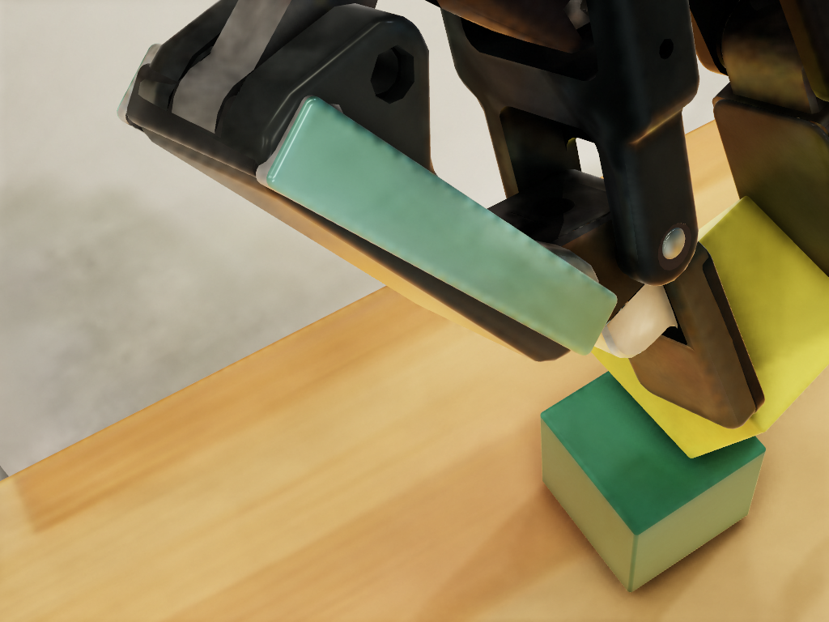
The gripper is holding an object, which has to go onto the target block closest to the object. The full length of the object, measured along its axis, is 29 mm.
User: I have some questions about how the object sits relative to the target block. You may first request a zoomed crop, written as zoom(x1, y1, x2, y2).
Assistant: zoom(329, 122, 829, 622)
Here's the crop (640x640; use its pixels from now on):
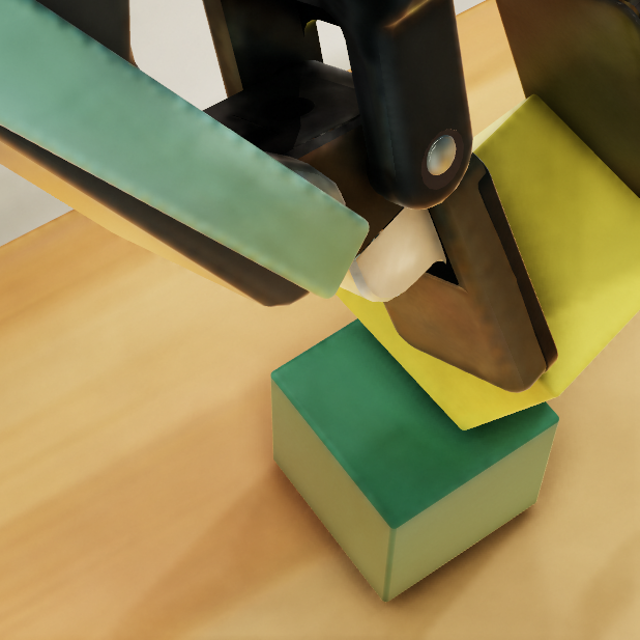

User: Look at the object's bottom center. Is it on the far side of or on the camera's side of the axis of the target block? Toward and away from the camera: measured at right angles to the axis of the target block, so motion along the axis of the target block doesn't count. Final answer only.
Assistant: Far side

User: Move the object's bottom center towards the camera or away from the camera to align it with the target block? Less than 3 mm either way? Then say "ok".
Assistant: Towards

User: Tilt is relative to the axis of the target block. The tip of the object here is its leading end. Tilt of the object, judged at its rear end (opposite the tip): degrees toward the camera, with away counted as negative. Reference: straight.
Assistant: 14°

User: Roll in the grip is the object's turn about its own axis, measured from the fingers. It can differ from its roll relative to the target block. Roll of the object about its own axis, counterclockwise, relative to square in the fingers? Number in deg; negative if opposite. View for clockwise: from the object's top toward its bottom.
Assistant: -1

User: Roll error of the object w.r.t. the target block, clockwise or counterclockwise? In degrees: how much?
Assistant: Counterclockwise, 13°

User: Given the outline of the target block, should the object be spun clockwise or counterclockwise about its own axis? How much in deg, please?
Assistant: Clockwise, 13°
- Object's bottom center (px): (457, 289)
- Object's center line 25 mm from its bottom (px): (535, 245)
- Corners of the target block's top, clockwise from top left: (266, 371), (431, 269), (563, 417), (392, 530)
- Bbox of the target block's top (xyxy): [266, 269, 563, 530]
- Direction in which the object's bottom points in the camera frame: [-0.21, 0.25, 0.95]
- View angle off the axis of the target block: 27°
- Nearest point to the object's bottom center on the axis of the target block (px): (415, 369)
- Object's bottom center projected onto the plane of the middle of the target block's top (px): (454, 315)
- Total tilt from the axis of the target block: 25°
